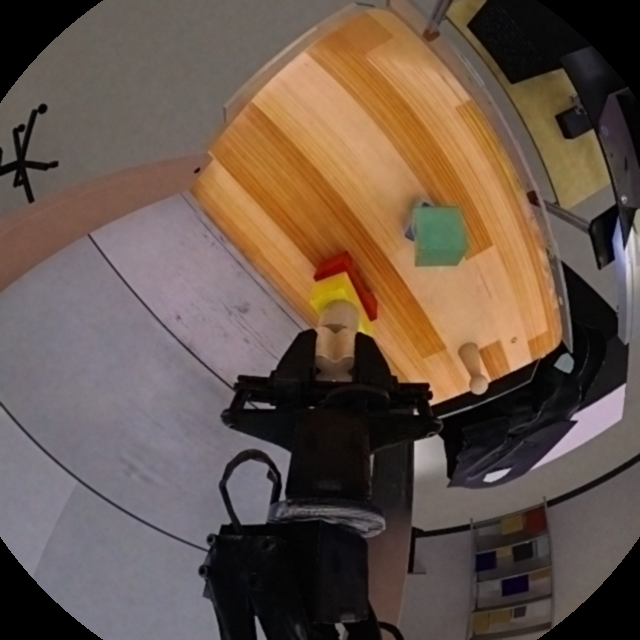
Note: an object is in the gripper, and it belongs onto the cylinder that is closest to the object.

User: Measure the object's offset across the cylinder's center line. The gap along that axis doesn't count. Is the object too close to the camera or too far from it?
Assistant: Too close

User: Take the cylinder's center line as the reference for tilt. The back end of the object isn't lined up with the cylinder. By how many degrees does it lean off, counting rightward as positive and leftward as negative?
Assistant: +7°

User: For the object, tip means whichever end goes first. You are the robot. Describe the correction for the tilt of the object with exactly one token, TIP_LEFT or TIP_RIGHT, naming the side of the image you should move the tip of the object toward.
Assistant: TIP_RIGHT

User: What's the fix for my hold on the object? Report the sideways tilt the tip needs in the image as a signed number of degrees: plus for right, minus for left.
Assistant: 7°
